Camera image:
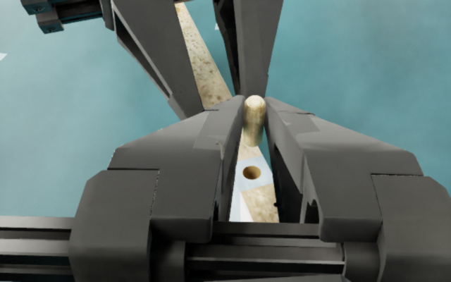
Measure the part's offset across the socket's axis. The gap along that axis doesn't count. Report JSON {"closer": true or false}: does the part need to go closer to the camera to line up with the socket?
{"closer": true}
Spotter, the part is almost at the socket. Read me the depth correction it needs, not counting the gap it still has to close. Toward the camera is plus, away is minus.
+2 mm
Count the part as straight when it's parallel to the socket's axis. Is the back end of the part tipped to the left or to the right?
right
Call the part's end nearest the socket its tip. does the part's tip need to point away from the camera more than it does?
no
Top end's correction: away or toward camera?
away
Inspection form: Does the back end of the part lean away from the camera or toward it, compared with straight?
The back end leans 12° toward the camera.
